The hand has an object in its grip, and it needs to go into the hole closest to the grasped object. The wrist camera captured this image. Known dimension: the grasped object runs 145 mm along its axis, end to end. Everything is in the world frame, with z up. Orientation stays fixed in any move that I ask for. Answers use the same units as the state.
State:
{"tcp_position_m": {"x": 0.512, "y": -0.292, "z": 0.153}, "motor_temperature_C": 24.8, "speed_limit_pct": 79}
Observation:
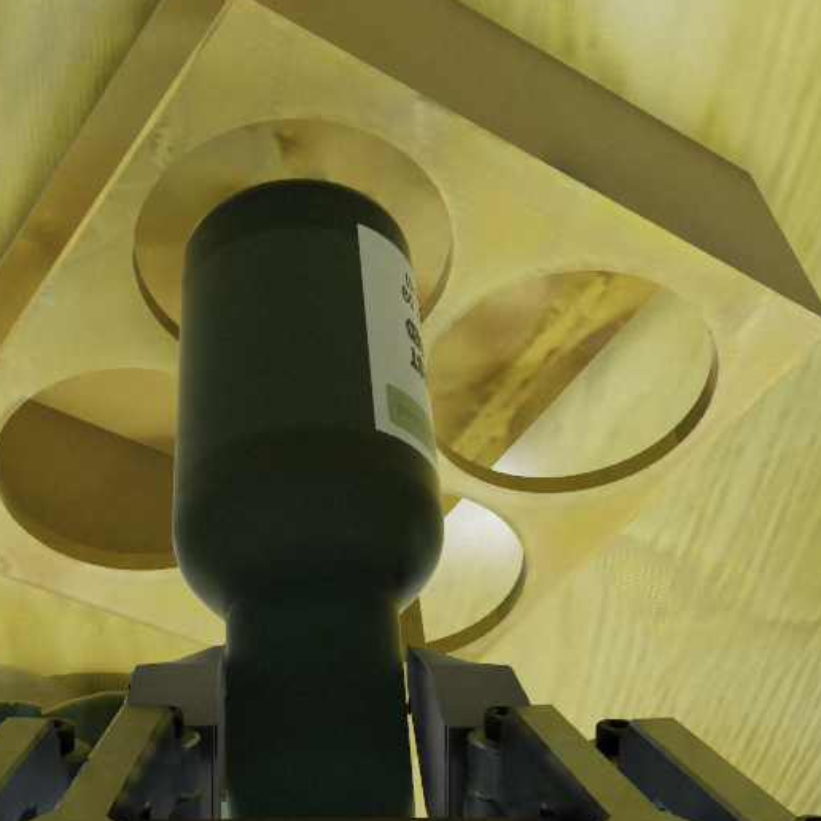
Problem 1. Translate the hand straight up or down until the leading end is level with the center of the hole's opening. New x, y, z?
{"x": 0.512, "y": -0.292, "z": 0.146}
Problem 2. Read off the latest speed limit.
79%
